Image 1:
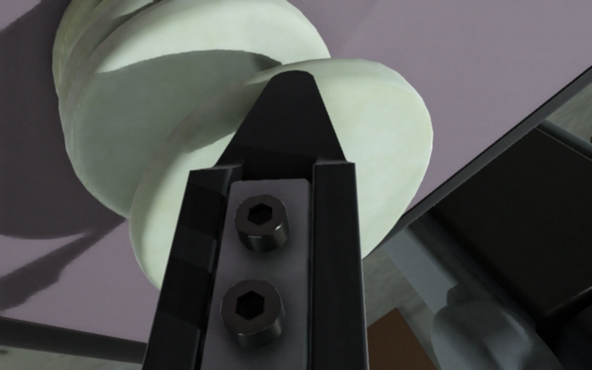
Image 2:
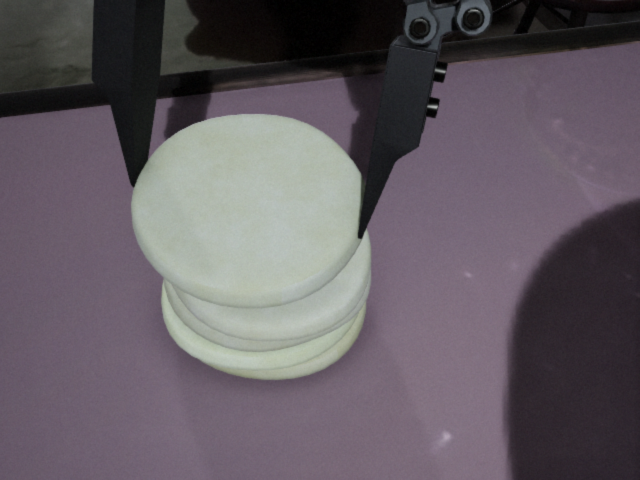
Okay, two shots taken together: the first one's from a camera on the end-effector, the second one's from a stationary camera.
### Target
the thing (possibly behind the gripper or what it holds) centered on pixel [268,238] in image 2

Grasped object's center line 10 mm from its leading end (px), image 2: (250, 189)
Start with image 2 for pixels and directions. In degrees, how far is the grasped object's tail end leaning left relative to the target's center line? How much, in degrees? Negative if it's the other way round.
0
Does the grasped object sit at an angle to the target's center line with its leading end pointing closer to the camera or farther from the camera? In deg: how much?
1° farther
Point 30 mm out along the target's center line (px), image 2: (268, 178)
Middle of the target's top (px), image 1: (225, 139)
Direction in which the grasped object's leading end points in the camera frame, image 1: [-0.43, -0.66, 0.62]
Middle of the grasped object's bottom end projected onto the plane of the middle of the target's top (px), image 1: (255, 137)
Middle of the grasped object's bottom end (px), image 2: (251, 211)
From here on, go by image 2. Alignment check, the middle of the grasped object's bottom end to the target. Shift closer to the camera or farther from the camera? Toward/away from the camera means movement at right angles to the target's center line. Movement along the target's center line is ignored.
Farther
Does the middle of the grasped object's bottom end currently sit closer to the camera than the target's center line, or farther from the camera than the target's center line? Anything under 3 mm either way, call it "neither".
Closer
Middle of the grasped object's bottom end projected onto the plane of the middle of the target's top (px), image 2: (253, 254)
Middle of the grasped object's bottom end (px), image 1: (287, 191)
